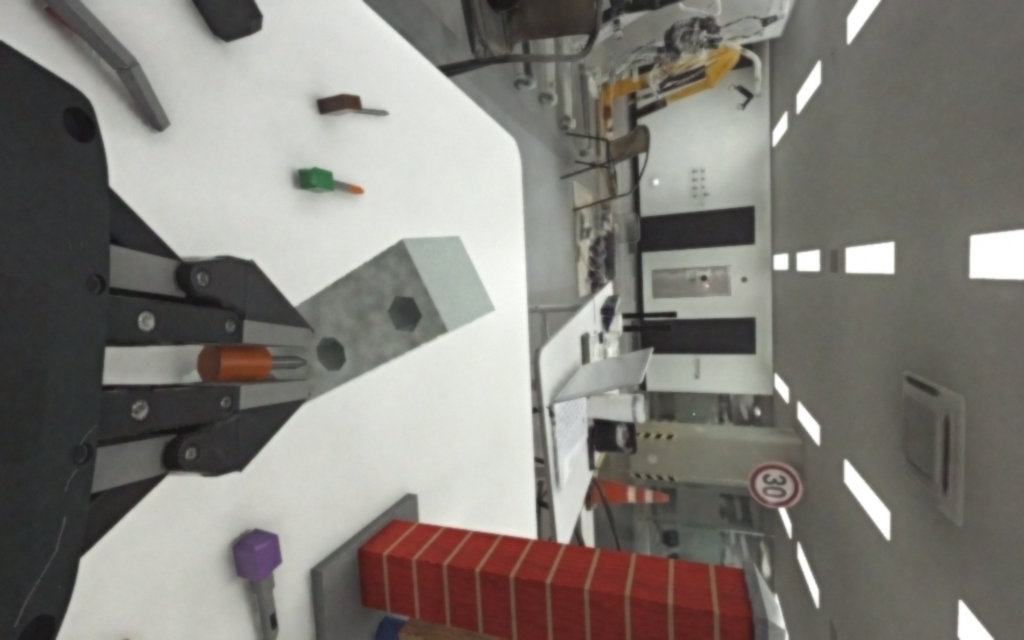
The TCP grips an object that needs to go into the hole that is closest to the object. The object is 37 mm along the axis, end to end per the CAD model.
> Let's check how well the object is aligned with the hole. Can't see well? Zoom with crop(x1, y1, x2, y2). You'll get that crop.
crop(180, 300, 390, 510)
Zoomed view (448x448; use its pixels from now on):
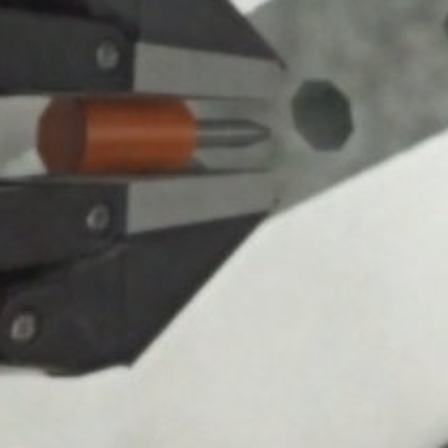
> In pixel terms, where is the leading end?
x=268, y=132
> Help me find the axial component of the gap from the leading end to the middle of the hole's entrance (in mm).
4 mm
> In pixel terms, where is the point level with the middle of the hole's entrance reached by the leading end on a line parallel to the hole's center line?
x=283, y=127
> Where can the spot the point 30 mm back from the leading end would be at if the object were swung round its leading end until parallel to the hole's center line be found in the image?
x=123, y=185
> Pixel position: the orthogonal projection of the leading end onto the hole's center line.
x=307, y=121
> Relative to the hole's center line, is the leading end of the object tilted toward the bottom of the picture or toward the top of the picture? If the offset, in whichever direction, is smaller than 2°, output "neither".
down
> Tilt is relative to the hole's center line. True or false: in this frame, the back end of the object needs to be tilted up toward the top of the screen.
False
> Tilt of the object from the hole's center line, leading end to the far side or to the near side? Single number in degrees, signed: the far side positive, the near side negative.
-1
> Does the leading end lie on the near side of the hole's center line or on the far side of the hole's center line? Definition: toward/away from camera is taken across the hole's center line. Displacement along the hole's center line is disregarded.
far side
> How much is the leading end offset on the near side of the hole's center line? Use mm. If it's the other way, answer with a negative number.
-9
